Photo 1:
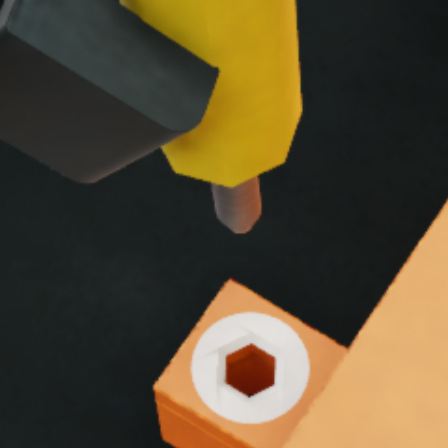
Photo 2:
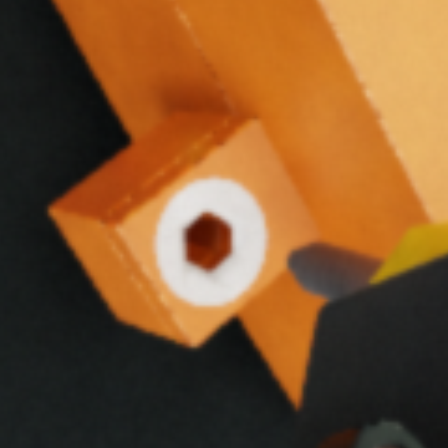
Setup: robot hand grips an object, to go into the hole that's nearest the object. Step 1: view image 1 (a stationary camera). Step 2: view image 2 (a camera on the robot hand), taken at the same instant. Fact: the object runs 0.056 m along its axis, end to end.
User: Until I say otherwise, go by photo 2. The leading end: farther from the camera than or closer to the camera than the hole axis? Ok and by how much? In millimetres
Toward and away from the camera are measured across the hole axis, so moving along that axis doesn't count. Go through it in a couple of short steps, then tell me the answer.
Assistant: Photo 2: leading end at (295, 260), hole at (212, 242)
Photo 1: leading end at (241, 224), hole at (250, 367)
Let g be the gap along the axis, d the offset away from photo 2's camera, and s the offset downward in photo 2
s ≈ -0.1 mm
In photo 2 it looks 8.2 mm out along the axis: 0.5 g + 0.86 d = 8.2
In photo 1 it looks 15.9 mm out along the axis: 0.35 g - 0.92 d - 0.15 s = 15.9
Solving: g = 27.9 mm, d = -6.7 mm
Answer: 6.7 mm closer
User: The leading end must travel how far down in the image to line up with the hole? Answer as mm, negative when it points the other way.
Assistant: 0.1
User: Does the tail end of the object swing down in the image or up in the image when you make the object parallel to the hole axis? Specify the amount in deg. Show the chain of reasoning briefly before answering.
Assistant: Leading end at (295, 260)
10 mm back along its center line: (352, 279)
If it were straight, that would be at (357, 273)
The difference has a component of 6.2 px down in the image
At about 11.16 px/mm, that's 6.2 / 11.16 = 0.6 mm
Its tail end leans asin(0.6 / 10) = 3° that way, so its leading end points up in the image
Answer: 3 deg up
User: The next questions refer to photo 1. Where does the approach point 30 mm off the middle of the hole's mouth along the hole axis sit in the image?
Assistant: (249, 271)
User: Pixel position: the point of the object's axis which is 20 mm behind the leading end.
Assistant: (227, 134)
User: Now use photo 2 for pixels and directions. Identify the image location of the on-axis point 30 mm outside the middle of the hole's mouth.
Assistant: (363, 276)
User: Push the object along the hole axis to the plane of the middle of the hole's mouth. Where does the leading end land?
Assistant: (163, 230)
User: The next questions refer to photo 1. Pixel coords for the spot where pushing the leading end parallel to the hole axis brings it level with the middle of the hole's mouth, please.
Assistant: (242, 319)
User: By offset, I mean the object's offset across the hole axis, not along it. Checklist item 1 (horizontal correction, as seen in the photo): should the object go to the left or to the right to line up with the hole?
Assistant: Right
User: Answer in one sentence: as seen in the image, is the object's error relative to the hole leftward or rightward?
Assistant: Its error is leftward.
